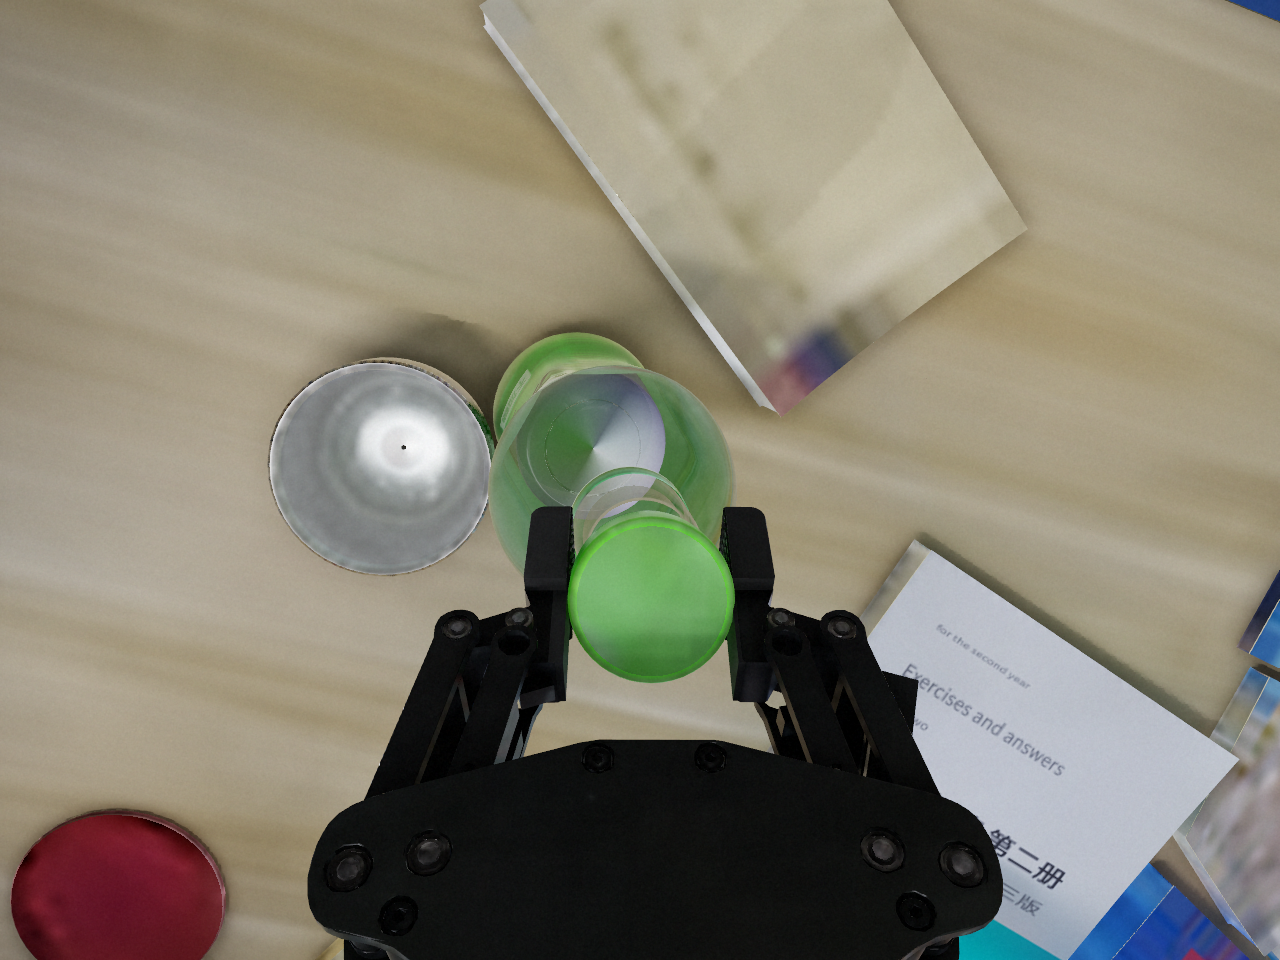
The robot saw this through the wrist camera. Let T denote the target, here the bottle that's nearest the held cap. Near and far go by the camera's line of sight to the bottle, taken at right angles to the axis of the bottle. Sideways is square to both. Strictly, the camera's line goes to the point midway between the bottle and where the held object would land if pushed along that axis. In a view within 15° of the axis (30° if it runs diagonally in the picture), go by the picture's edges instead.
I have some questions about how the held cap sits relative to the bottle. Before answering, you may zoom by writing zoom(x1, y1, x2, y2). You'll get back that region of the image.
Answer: zoom(480, 470, 770, 760)
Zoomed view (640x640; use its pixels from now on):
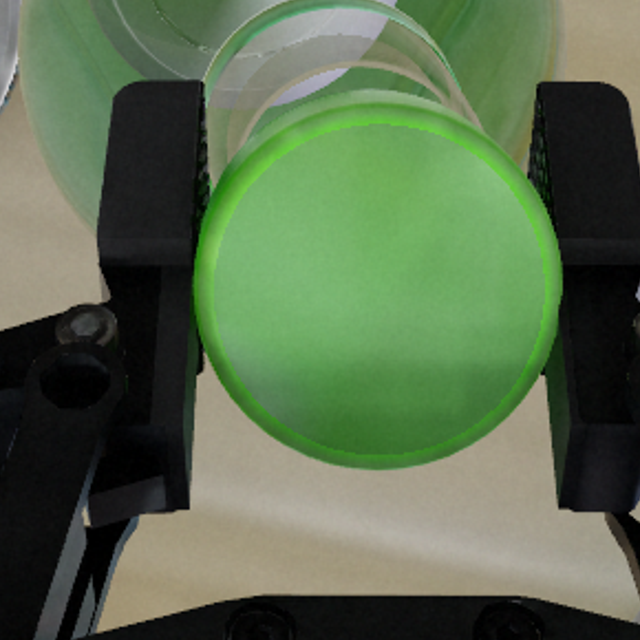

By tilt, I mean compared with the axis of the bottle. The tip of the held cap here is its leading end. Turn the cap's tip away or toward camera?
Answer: toward

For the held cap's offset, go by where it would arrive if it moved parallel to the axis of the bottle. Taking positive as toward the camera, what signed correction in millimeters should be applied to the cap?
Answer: +5 mm

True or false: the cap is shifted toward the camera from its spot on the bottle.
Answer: False

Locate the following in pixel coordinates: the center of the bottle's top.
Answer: [356, 183]

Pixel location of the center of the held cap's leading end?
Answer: [369, 260]

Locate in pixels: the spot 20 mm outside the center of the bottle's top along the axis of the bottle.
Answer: [384, 252]

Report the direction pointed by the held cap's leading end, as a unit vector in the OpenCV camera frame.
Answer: [-0.01, 0.01, 1.00]

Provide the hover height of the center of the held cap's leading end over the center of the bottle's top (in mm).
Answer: 6 mm

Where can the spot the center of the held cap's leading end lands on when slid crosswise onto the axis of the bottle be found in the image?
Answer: [363, 201]

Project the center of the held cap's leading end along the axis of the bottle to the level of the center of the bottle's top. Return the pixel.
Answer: [362, 240]

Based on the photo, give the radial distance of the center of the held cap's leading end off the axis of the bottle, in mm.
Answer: 5 mm
